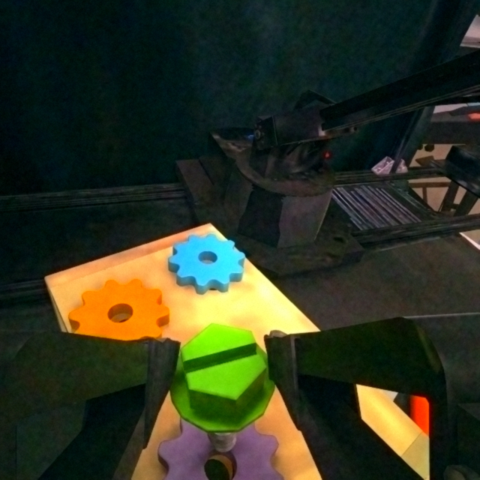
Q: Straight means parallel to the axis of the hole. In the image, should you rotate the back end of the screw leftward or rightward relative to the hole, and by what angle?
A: Rightward, 5°
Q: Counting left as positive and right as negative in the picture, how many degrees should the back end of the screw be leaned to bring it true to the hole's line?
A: -5°
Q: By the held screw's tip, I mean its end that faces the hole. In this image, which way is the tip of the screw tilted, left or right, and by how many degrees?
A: Right, 5 degrees
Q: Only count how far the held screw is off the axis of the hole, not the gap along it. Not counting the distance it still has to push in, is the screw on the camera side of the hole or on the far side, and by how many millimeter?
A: On the far side, 8 mm.
